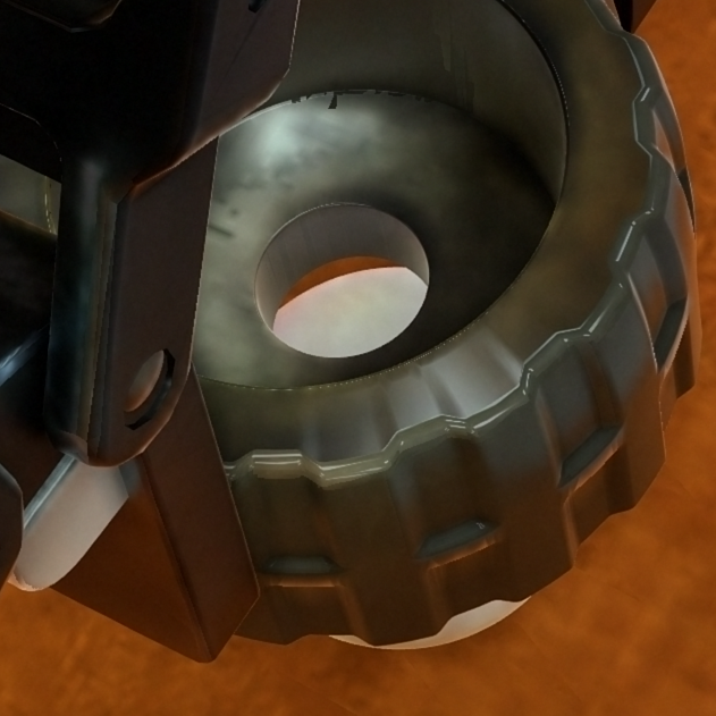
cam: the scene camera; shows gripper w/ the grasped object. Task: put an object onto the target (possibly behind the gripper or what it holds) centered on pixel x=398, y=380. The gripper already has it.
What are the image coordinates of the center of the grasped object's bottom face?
x=357, y=334

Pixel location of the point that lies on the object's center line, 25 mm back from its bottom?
x=313, y=185

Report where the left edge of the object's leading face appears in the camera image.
x=22, y=365

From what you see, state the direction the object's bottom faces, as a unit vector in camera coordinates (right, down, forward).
[0.14, 0.47, 0.87]

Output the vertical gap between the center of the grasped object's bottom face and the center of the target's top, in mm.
5.5 mm

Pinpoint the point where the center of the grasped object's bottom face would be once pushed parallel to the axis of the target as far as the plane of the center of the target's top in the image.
x=358, y=361

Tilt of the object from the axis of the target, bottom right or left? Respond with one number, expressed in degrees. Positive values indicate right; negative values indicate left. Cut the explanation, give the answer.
7

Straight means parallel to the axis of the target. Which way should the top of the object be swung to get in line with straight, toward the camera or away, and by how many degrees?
Toward the camera, 4°

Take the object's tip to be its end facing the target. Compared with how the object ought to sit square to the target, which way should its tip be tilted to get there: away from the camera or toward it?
Away from the camera

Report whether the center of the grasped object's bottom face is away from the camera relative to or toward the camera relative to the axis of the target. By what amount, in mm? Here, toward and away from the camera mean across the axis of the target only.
away, 2.1 mm

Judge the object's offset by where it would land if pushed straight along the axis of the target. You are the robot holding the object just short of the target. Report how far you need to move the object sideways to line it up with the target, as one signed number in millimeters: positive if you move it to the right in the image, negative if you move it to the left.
+3.5 mm

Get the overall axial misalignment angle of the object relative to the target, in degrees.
8 degrees
